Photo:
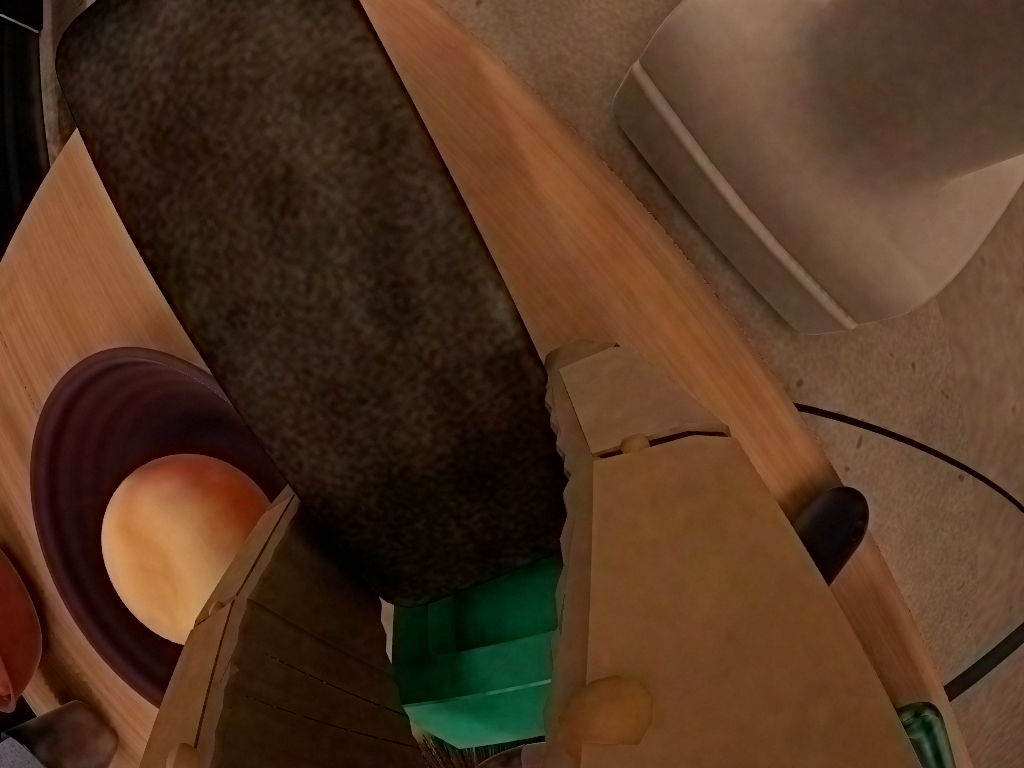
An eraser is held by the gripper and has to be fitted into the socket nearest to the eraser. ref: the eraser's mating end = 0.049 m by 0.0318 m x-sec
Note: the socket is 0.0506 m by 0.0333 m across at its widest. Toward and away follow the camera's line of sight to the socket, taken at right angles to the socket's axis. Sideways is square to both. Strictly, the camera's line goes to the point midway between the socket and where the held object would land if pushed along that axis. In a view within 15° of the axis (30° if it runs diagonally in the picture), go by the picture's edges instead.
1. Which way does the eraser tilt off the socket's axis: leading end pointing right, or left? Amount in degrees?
Right, 2°
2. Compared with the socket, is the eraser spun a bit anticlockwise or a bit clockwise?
anticlockwise
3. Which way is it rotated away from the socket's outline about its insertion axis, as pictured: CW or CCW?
CCW
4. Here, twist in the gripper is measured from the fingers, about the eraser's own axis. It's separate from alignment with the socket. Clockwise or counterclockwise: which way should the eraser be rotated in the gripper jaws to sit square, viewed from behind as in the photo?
Clockwise
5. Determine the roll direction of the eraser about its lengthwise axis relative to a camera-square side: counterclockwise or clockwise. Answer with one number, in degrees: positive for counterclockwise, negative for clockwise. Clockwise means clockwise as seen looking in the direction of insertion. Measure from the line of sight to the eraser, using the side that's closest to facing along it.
-15
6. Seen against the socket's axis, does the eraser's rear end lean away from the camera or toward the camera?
Away
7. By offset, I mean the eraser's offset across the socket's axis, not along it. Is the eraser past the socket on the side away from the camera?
Yes
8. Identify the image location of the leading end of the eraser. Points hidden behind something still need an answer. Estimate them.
(493, 530)
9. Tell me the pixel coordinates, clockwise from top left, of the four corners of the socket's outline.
(428, 549), (605, 499), (637, 607), (428, 657)
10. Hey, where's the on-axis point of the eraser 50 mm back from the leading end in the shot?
(376, 340)
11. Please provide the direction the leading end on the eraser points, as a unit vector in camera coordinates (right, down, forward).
[0.40, 0.81, 0.43]
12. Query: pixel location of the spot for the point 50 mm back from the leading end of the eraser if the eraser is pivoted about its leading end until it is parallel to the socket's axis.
(393, 350)
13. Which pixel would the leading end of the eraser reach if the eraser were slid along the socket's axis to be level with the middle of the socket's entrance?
(518, 573)
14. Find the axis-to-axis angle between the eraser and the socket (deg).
10°
